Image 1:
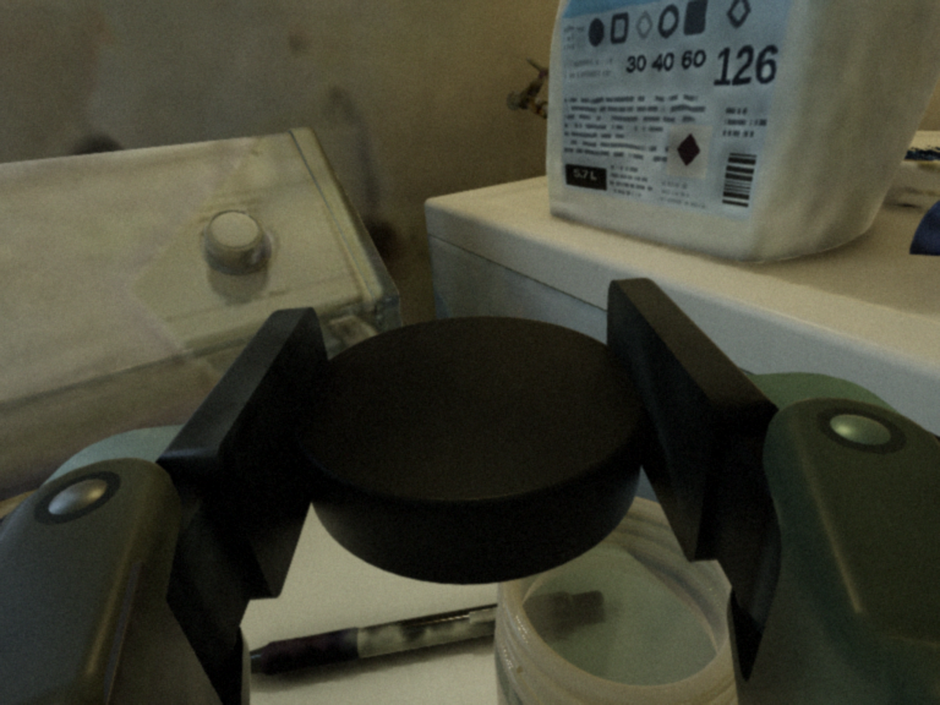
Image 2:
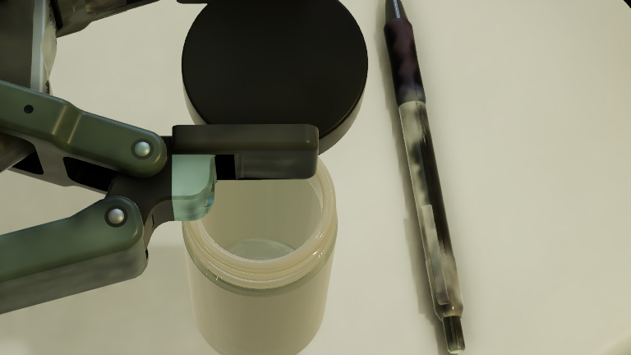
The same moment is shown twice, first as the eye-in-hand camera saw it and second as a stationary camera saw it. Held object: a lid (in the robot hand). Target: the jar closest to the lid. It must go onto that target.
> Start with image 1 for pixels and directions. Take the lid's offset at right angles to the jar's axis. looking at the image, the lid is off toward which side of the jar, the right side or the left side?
the left side

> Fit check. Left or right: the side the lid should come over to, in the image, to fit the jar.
Right
